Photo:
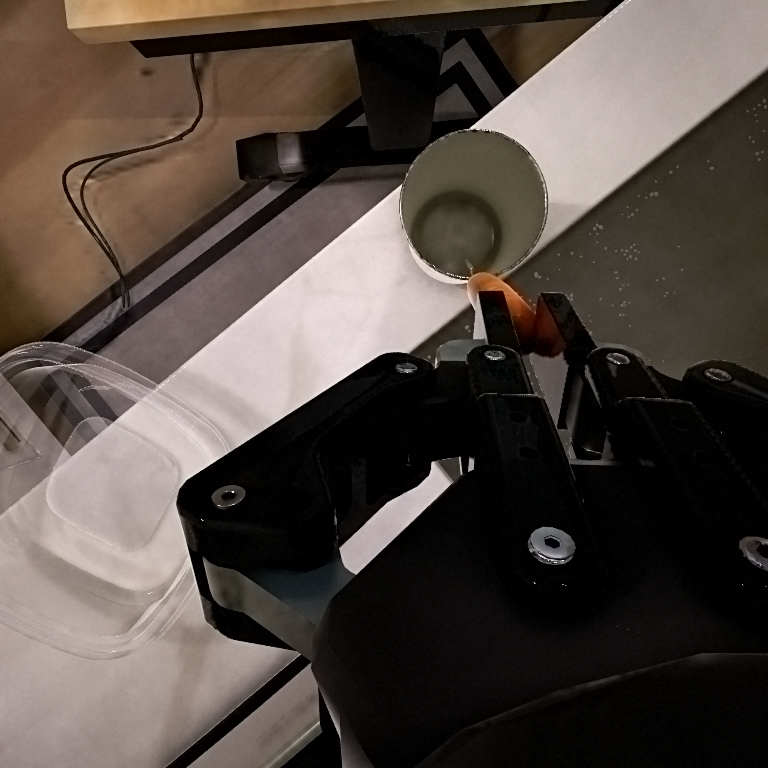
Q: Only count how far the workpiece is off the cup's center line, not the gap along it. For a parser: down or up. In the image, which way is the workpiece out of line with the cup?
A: down

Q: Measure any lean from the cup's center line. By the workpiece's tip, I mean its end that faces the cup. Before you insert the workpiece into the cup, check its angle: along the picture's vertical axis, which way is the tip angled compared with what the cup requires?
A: Up

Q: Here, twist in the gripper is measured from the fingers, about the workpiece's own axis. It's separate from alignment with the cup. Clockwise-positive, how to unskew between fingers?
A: +27.7°

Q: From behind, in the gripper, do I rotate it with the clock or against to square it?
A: with
